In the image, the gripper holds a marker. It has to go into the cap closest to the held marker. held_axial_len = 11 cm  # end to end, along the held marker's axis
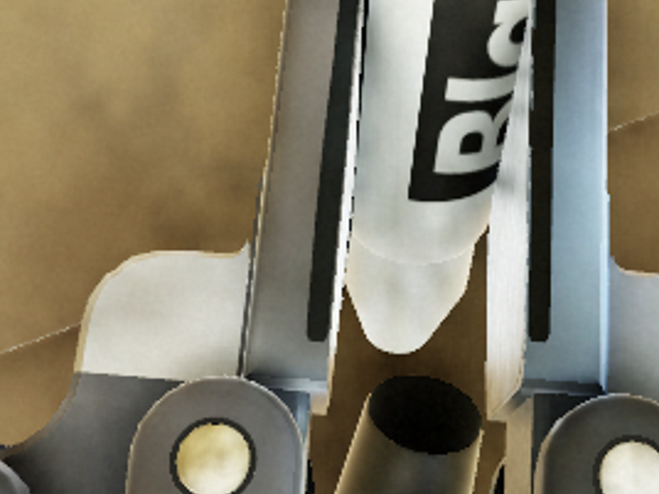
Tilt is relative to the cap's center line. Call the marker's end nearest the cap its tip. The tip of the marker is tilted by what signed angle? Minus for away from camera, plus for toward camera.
-13°
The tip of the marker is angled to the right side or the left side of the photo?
It is angled to the right side.
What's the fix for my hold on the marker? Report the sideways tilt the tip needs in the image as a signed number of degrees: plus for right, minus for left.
-3°
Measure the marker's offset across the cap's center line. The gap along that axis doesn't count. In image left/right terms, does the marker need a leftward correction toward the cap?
No
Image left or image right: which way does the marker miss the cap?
Image left
